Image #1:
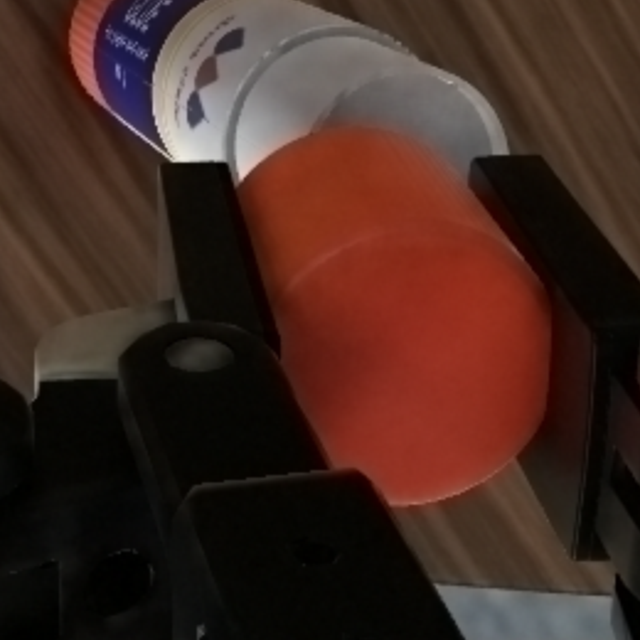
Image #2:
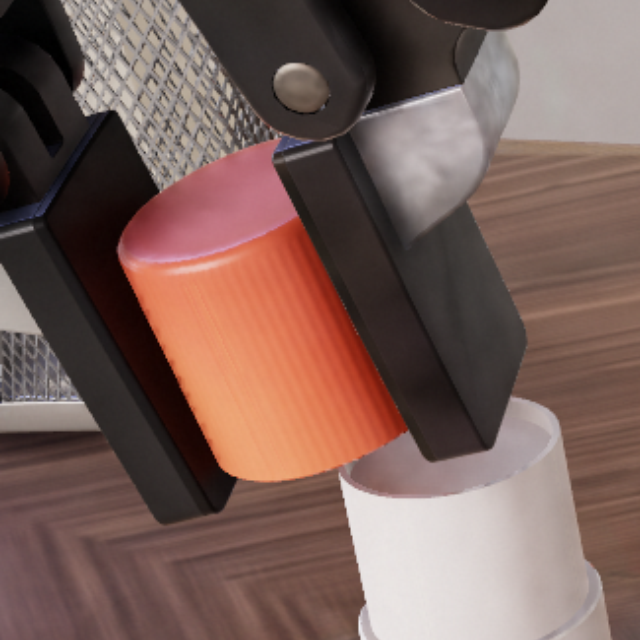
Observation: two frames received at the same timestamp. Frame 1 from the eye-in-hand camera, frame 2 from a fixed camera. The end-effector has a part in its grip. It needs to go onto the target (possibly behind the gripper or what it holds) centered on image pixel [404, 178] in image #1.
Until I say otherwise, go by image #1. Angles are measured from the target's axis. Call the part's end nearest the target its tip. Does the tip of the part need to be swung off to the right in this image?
No.

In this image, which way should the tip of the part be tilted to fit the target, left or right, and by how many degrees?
Left, 10 degrees

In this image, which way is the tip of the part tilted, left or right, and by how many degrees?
Right, 10 degrees

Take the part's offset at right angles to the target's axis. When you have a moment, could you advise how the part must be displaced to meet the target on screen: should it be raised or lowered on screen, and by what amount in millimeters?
Raised, 5.5 mm

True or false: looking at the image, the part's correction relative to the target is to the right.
True

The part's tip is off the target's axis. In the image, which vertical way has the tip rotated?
Up

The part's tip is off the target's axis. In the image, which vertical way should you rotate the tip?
Down

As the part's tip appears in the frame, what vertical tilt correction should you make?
Tip tilted down
